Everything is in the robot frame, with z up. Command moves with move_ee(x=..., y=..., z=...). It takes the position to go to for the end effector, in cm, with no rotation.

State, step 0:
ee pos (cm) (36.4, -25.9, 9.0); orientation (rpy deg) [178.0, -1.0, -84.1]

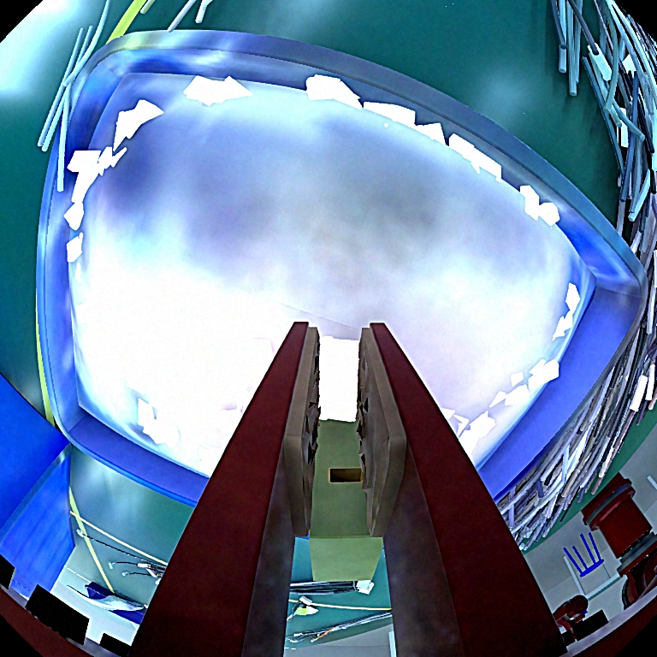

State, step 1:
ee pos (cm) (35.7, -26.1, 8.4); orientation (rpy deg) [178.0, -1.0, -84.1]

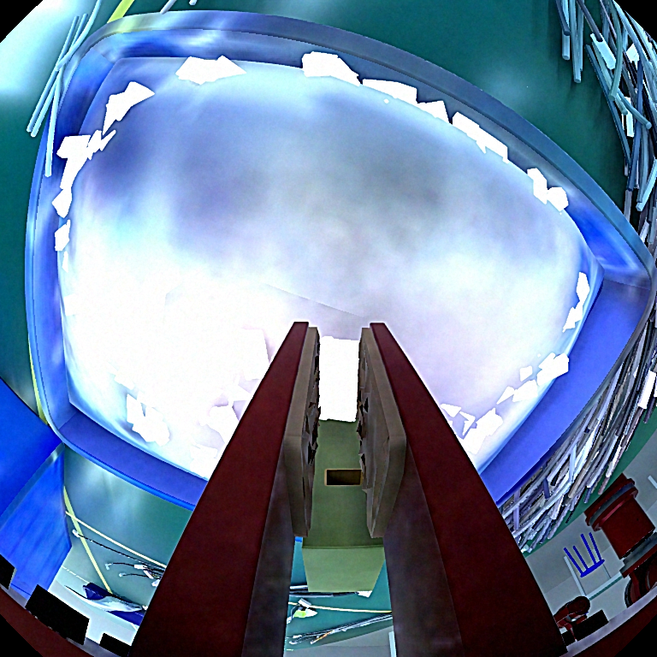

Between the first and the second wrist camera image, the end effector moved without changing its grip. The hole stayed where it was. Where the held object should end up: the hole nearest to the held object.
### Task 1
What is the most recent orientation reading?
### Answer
[178.0, -1.0, -84.1]

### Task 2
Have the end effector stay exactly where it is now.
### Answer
move_ee(x=35.7, y=-26.1, z=8.4)
